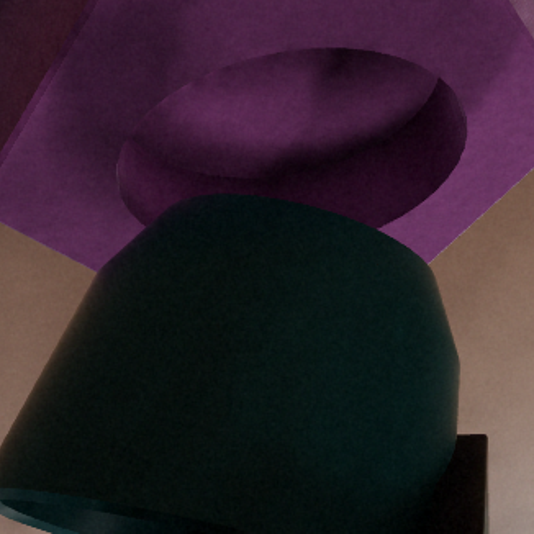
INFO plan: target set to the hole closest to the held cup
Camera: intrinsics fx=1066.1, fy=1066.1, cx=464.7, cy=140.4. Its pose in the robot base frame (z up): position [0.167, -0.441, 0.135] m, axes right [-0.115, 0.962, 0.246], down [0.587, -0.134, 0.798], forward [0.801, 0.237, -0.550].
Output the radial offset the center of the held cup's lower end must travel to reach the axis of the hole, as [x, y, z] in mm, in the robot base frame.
[0.4, 2.8, 0.0]
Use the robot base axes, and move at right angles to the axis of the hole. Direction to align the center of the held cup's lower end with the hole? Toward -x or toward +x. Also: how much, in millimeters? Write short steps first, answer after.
Move to the right ≈ 2.8 mm, along [-0.09, 1.00, 0.00]
Move further from the camera ≈ 0.6 mm, along [1.00, 0.09, 0.00]
x: 2.8 × -0.09 + 0.6 × 1.0 = 0.3 mm
Final answer: 0.3 mm +x
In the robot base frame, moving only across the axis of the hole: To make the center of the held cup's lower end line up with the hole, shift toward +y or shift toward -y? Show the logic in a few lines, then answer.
Move to the right ≈ 2.8 mm, along [-0.09, 1.00, 0.00]
Move further from the camera ≈ 0.6 mm, along [1.00, 0.09, 0.00]
y: 2.8 × 1.0 + 0.6 × 0.09 = 2.9 mm
Final answer: +y
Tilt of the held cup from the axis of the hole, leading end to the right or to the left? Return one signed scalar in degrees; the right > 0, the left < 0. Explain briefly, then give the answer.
Leading end at (299, 258)
30 mm back along its center line: (245, 450)
If it were straight, that would be at (333, 441)
The difference has a component of 90.0 px to the left
At about 7.18 px/mm, that's 90.0 / 7.18 = 12.5 mm
Its back end leans asin(12.5 / 30) = 25° that way, so its leading end points to the right
Final answer: 25
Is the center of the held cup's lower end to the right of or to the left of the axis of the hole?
Left
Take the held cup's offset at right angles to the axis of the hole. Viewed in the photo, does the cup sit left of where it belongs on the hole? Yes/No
Yes
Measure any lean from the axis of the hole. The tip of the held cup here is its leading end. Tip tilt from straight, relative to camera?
7° toward the camera.
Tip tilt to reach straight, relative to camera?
7° away from the camera.
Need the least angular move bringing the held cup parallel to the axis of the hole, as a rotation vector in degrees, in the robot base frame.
[-24, -9, 0]
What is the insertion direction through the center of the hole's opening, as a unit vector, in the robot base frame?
[0.00, 0.00, -1.00]
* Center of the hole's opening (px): (298, 163)
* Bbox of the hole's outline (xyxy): [116, 48, 467, 255]
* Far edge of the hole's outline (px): (314, 249)
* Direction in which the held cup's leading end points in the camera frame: [0.19, -0.86, 0.47]
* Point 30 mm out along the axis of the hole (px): (330, 324)
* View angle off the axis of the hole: 56°
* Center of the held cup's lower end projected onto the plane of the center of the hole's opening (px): (282, 164)
